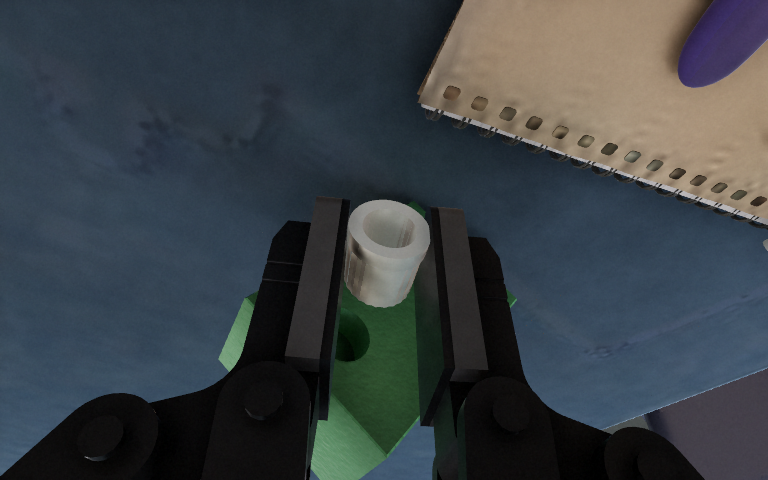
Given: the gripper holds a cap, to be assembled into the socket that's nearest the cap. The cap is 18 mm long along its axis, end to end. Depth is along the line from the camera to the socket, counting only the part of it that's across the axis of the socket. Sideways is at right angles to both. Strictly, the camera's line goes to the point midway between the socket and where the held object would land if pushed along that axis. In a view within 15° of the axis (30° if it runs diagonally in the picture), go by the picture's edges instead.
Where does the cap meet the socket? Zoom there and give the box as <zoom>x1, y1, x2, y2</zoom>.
<zoom>220, 190, 510, 480</zoom>
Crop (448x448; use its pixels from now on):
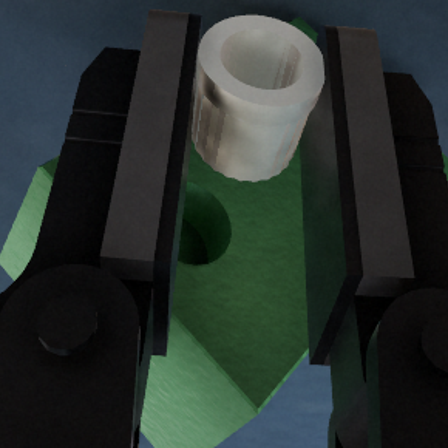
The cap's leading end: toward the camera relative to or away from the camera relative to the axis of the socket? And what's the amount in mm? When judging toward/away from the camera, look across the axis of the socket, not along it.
5 mm toward
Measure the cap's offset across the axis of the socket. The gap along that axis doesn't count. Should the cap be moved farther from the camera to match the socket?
Yes
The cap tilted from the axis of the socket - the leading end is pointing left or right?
right
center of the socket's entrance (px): (188, 221)
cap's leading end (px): (241, 147)
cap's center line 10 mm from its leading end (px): (254, 100)
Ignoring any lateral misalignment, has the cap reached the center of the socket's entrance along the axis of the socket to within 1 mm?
no
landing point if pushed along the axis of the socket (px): (171, 242)
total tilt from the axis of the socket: 15 degrees
